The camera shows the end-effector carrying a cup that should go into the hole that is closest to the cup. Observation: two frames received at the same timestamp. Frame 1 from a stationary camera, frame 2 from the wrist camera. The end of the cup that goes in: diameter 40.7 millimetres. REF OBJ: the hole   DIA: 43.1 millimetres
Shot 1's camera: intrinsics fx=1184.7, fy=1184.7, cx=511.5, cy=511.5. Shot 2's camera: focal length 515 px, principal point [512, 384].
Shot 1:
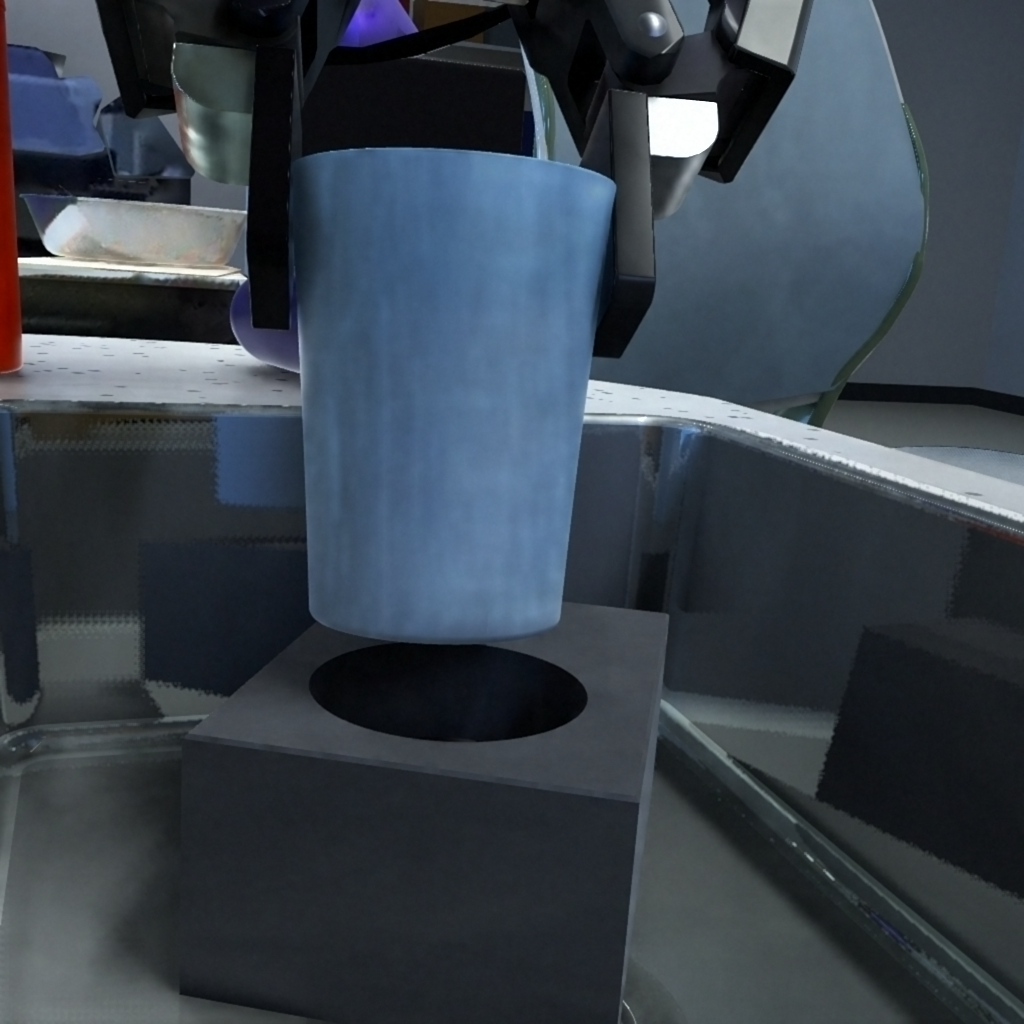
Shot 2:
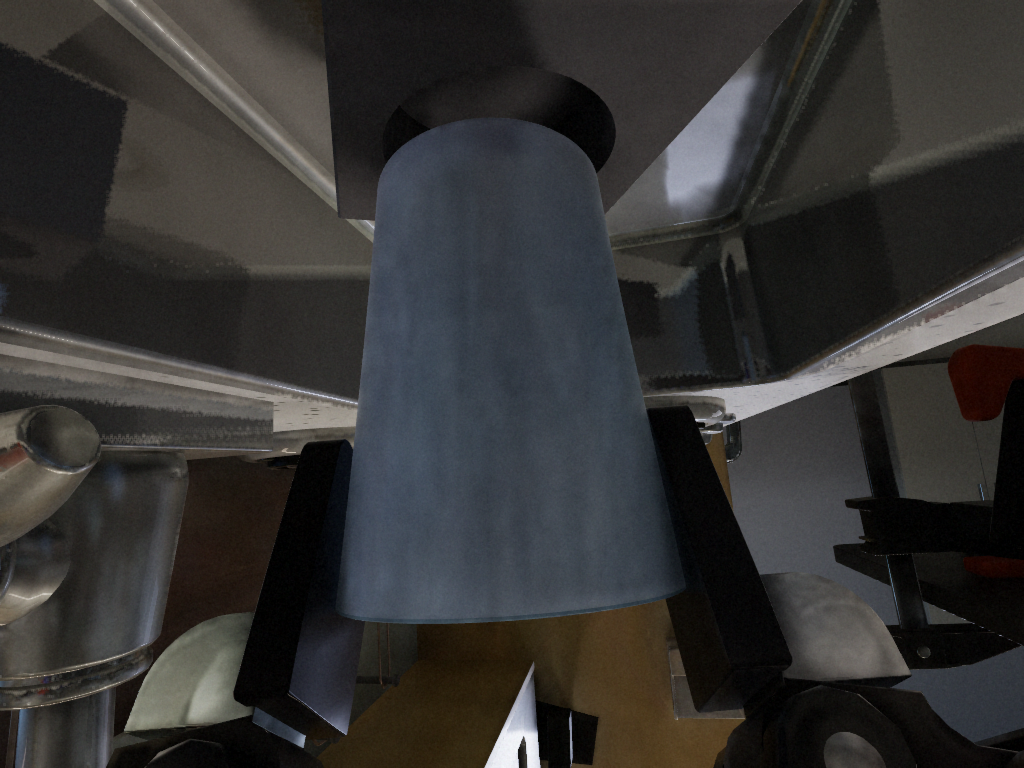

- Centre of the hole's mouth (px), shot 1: [449, 686]
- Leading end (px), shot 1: [435, 618]
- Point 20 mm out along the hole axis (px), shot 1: [456, 561]
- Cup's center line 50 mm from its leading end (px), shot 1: [449, 292]
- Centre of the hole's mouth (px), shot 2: [499, 154]
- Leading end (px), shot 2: [488, 196]
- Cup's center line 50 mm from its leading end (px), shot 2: [505, 476]
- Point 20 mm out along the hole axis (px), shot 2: [507, 253]
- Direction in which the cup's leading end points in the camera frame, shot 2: [-0.06, -0.96, 0.27]
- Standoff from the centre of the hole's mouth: 10.1 mm
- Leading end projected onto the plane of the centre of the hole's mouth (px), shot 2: [485, 145]
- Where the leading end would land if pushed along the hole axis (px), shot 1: [431, 679]
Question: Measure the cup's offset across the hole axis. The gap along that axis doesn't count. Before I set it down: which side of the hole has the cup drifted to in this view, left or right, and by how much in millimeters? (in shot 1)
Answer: Left, 2.8 millimeters
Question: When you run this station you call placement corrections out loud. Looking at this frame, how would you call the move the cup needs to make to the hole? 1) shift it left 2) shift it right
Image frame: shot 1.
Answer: 2
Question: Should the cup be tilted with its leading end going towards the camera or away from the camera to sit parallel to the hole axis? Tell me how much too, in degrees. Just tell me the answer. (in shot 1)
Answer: Away, 6°
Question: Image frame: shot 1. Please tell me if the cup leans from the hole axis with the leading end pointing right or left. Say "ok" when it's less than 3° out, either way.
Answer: ok
